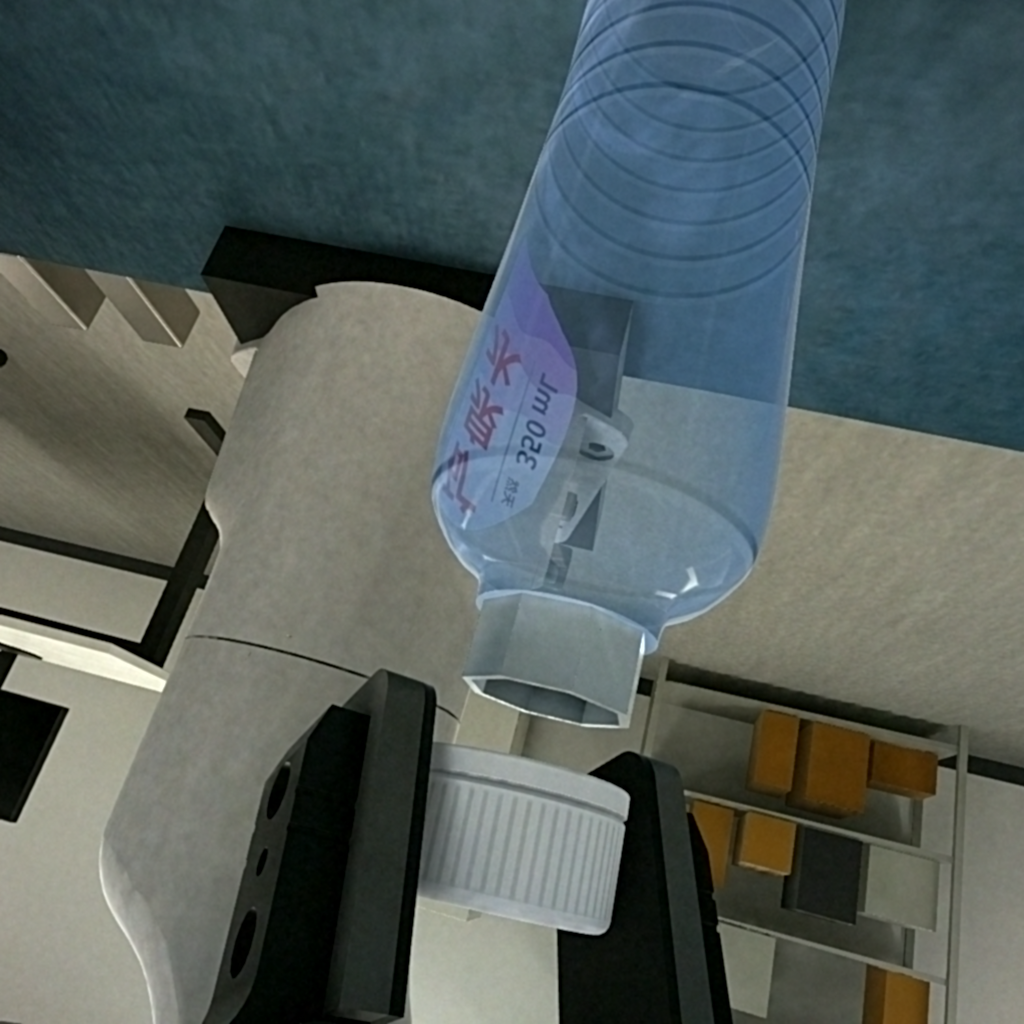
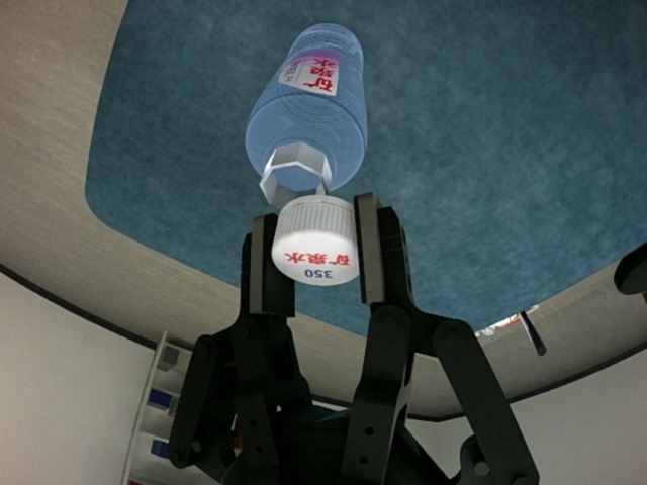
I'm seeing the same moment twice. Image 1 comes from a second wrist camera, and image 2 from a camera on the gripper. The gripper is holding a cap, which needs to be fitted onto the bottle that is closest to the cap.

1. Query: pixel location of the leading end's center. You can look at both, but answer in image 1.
[508, 771]
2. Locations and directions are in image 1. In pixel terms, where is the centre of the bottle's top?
[546, 703]
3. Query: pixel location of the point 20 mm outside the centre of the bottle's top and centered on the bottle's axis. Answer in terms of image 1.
[514, 836]
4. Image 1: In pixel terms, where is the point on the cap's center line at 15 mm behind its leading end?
[484, 891]
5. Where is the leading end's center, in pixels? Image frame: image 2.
[322, 225]
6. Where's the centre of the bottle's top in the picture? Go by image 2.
[294, 189]
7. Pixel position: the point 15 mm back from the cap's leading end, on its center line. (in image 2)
[317, 258]
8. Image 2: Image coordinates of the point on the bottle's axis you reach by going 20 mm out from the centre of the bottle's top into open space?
[285, 226]
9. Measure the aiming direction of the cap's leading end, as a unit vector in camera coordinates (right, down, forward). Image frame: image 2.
[0.10, -0.79, 0.60]
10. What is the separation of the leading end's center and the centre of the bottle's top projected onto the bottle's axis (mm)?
13 mm
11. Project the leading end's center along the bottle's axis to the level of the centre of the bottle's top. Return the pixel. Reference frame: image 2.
[324, 203]
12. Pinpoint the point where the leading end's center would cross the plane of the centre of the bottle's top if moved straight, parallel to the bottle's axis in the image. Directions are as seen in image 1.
[531, 681]
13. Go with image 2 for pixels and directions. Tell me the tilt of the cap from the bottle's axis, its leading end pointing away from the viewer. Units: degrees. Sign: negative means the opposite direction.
-3
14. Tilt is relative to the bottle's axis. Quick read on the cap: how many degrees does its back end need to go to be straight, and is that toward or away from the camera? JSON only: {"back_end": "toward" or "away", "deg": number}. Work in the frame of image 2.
{"back_end": "toward", "deg": 3}
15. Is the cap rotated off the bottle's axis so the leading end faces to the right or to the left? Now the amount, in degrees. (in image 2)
0°
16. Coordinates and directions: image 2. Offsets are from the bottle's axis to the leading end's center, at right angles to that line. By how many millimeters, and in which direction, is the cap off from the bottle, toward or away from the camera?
4 mm away from the camera
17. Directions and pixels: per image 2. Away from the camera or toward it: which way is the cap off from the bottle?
away
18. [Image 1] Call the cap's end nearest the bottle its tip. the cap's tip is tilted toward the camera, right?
no
